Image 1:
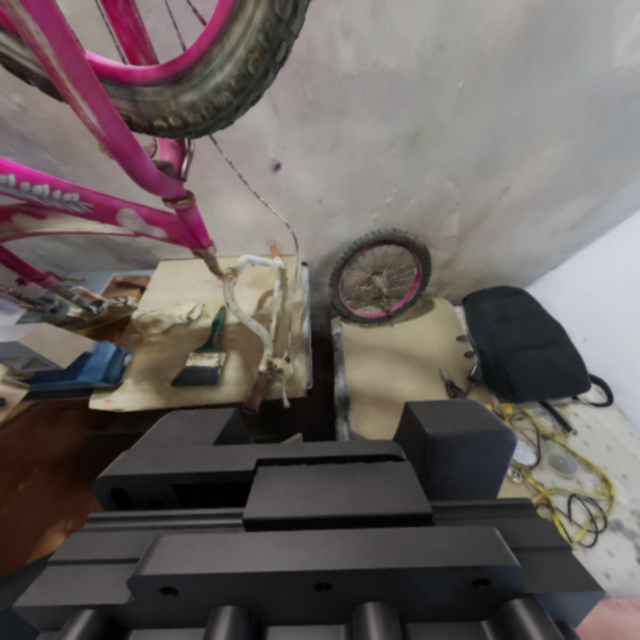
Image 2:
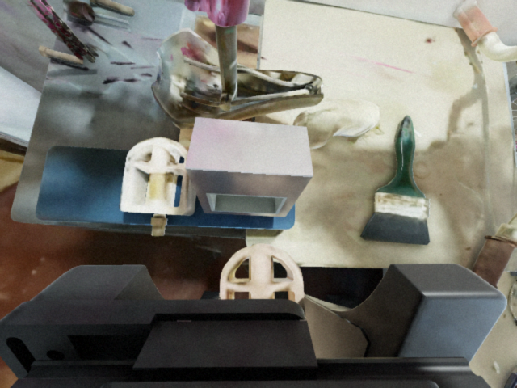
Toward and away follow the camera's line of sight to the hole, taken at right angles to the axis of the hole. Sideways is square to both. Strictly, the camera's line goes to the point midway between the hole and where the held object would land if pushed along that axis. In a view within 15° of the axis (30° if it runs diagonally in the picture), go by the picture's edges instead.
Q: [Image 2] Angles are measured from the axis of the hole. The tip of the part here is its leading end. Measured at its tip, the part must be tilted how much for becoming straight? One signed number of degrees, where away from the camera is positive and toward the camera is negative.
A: +7°

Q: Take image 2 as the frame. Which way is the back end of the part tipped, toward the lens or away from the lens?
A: Away from the lens

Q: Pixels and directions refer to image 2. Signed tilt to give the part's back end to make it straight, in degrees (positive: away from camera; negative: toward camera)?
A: -7°

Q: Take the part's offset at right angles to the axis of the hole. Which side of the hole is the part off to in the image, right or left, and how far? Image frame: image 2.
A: Right, 13.5 mm

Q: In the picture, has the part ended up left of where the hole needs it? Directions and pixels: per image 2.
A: No

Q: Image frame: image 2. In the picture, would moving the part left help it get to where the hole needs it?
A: Yes
